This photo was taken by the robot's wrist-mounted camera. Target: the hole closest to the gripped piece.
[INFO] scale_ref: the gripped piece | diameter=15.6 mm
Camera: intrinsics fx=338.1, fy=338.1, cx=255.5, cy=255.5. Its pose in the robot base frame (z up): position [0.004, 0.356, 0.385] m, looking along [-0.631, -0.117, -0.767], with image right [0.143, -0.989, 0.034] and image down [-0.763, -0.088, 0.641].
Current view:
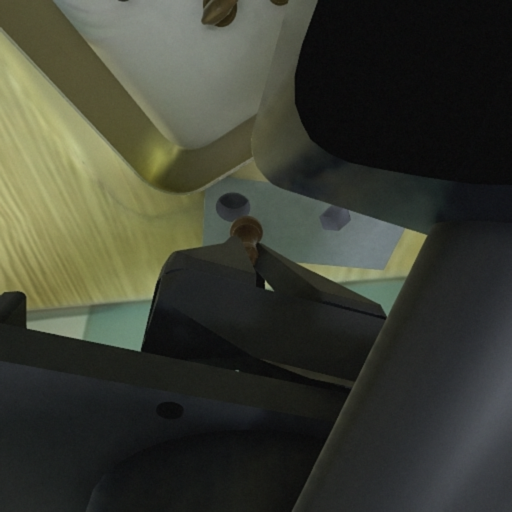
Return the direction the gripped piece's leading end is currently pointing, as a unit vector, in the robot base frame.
[-0.13, -0.03, -0.99]
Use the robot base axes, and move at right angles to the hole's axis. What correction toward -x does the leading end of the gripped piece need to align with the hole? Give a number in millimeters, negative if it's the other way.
10
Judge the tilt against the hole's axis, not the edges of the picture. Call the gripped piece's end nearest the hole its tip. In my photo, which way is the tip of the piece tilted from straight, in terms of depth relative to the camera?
Away from the camera
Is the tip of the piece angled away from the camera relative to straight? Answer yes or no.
yes
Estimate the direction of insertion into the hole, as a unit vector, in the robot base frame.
[0.00, 0.00, -1.00]
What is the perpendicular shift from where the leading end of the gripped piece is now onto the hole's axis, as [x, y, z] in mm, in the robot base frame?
[-10.0, 6.0, 0.0]
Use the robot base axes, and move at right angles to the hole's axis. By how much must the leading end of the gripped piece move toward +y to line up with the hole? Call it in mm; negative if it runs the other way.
6
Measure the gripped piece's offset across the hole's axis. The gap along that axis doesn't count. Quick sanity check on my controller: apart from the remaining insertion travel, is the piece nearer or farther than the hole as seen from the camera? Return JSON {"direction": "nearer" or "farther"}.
{"direction": "nearer"}
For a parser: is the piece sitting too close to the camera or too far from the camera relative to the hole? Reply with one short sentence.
It is too close to the camera.
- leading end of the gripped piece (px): [246, 229]
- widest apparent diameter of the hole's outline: 35 px
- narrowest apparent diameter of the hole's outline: 29 px
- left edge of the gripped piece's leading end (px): [229, 229]
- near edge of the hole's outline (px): [233, 192]
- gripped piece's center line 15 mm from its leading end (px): [246, 246]
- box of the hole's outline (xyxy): [215, 192, 250, 222]
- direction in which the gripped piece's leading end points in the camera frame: [-0.02, -0.53, 0.84]
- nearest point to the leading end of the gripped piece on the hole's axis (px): [231, 245]
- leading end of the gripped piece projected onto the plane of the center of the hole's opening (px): [245, 193]
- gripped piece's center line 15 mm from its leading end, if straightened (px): [246, 249]
